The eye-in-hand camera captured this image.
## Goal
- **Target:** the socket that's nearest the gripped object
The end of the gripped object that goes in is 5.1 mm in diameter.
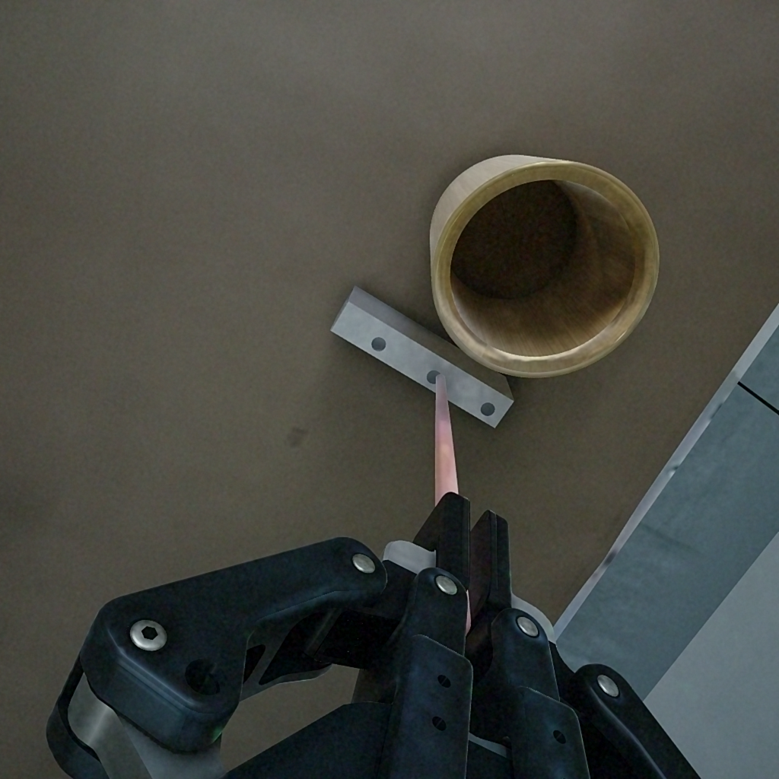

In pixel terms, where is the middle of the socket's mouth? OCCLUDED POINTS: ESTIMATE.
(433, 377)
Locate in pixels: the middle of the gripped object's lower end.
(440, 377)
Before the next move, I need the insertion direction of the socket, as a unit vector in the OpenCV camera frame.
[0.04, -0.32, 0.95]
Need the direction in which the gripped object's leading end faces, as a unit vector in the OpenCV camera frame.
[0.05, -0.26, 0.96]
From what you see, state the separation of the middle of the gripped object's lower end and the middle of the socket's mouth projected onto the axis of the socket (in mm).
1.2
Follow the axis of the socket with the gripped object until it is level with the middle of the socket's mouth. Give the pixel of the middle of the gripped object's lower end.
(440, 376)
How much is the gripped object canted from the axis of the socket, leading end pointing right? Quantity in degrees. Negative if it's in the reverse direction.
0
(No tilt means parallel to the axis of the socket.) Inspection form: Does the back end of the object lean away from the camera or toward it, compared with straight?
The back end leans 4° toward the camera.
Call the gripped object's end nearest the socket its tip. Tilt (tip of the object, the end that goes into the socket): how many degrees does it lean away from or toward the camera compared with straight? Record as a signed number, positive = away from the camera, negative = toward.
4°
